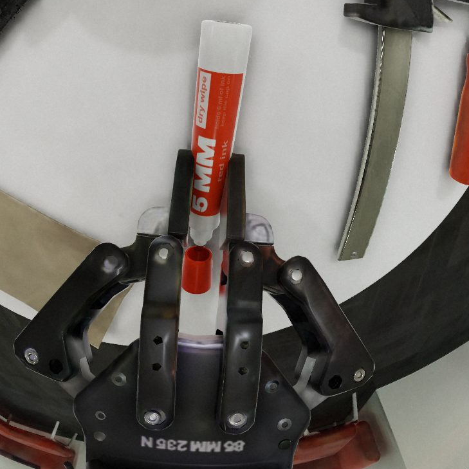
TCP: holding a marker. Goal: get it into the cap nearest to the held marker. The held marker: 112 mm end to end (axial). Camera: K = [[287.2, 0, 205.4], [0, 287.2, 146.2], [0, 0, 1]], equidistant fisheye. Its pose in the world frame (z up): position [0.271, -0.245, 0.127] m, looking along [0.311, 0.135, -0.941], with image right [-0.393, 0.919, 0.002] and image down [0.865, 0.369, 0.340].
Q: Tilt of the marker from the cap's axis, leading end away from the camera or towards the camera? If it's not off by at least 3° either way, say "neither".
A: Away
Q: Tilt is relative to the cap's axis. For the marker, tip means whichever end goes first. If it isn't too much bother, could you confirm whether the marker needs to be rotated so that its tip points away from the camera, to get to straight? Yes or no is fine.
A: No
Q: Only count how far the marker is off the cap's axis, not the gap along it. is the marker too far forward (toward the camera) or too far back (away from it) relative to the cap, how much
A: too far back, 1.7 mm
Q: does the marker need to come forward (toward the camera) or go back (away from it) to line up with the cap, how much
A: forward, 1.7 mm
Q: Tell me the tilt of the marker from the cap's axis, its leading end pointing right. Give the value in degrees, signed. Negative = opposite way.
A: -1.7
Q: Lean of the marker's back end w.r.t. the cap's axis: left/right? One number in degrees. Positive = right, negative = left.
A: 1.7
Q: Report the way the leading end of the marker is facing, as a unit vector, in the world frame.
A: [0.95, 0.30, -0.13]
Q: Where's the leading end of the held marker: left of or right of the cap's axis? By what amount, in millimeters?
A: Right, 0.1 mm
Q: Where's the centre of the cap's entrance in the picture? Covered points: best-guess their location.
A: [198, 253]
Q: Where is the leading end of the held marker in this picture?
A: [199, 249]
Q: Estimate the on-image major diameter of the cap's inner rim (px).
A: 23 px
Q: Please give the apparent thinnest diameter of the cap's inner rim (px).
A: 14 px
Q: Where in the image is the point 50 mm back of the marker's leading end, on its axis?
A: [209, 171]
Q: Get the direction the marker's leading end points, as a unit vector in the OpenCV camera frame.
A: [-0.10, 0.88, 0.46]
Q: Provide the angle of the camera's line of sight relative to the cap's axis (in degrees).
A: 48.7°
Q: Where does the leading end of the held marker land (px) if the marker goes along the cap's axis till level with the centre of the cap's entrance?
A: [198, 251]
